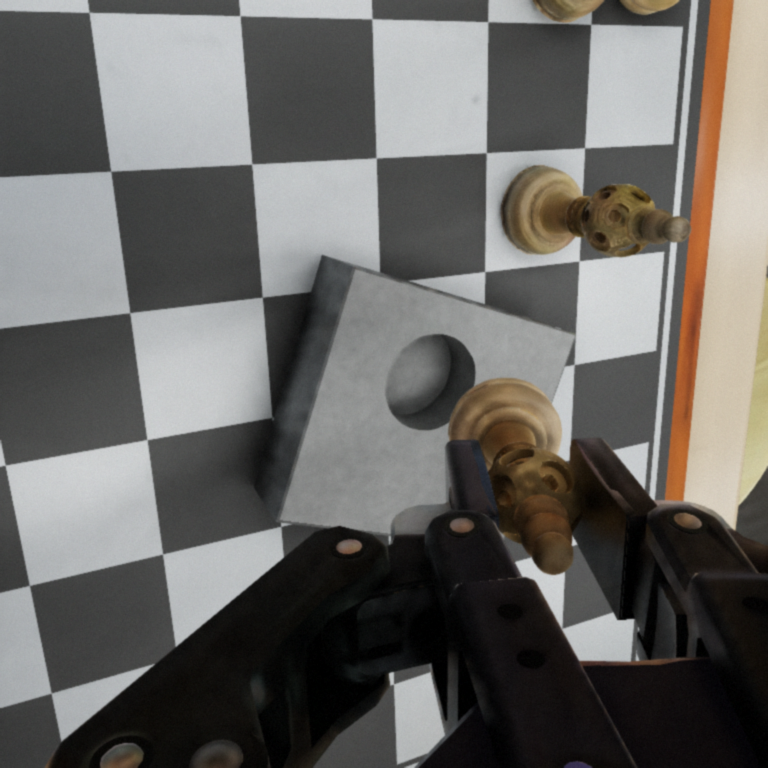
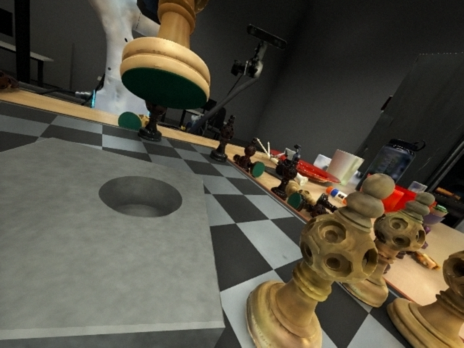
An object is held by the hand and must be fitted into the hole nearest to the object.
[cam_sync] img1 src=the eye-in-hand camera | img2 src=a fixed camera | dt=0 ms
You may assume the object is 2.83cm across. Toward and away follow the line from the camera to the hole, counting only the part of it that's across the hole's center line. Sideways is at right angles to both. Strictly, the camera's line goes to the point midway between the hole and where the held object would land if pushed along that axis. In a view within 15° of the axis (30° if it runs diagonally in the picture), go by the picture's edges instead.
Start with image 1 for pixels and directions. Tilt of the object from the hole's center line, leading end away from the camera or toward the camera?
away

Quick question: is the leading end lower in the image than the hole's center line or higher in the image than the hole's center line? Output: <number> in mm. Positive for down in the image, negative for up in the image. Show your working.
Leading end at x=501, y=426, hole at x=431, y=382
Gap along the axis ≈ 40.7 mm
Pushed straight in, it lands at x=431, y=384
Its miss has a component of 1.5 px down in the image
Scale that way ≈ 3.24 px/mm
Offset = 1.5 / 3.24 = 0.5 mm
So: +0.5

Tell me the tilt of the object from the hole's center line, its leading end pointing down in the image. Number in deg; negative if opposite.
-14
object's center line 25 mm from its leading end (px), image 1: x=515, y=466
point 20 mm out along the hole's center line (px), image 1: x=463, y=401
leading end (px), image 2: x=167, y=94
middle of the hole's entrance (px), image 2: x=145, y=193
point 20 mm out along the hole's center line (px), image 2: x=155, y=149
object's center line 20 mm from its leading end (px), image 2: x=173, y=37
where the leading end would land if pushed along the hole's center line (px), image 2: x=144, y=193

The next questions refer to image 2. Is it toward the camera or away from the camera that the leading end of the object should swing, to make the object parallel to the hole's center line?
away

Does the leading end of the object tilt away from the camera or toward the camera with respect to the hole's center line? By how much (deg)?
toward, 24°
